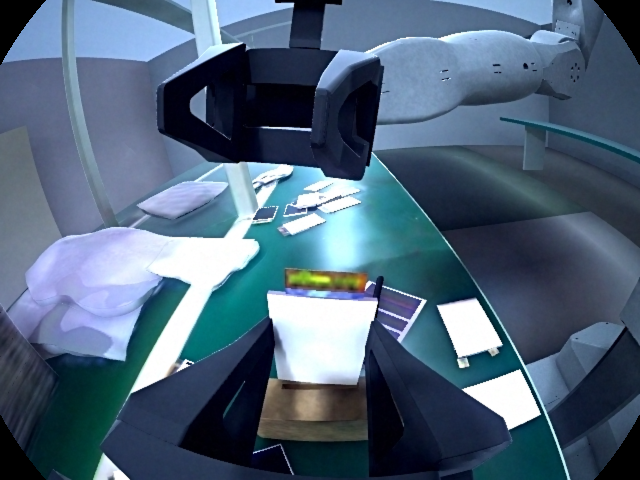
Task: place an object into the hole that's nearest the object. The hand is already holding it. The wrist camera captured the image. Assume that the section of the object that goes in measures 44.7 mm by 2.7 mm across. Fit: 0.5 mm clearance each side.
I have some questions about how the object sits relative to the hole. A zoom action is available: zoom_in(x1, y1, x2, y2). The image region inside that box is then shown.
zoom_in(210, 210, 430, 430)
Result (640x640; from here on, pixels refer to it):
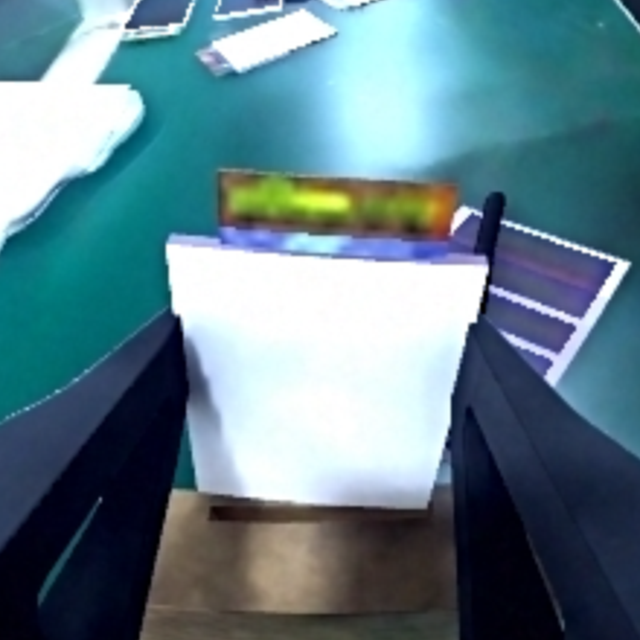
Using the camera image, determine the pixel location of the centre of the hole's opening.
[318, 514]
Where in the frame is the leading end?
[312, 498]
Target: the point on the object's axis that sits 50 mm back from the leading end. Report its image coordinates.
[325, 323]
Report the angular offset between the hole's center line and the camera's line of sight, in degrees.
28.7°
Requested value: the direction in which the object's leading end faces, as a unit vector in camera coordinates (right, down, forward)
[-0.05, 0.90, 0.44]
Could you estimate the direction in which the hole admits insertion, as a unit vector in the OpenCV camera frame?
[0.16, 0.86, 0.48]
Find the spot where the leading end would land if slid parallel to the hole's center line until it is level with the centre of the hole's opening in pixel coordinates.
[317, 512]
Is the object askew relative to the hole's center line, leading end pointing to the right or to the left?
left
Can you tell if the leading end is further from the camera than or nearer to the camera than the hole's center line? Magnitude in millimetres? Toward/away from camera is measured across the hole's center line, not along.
further, 0.4 mm
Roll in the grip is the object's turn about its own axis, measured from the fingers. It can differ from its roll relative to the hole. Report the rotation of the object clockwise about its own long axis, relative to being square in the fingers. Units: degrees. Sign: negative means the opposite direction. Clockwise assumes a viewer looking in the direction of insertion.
+0.1
